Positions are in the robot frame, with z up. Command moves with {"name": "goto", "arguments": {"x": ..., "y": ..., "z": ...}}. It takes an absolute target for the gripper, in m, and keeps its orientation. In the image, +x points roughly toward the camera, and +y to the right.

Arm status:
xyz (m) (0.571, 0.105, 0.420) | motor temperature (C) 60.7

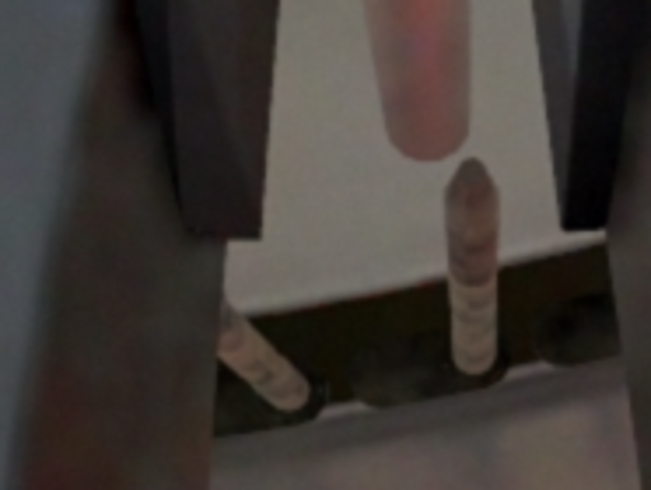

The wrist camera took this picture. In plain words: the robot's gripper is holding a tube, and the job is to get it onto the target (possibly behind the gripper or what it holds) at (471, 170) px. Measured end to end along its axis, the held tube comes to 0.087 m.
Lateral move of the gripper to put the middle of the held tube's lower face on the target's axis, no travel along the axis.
{"name": "goto", "arguments": {"x": 0.576, "y": 0.111, "z": 0.420}}
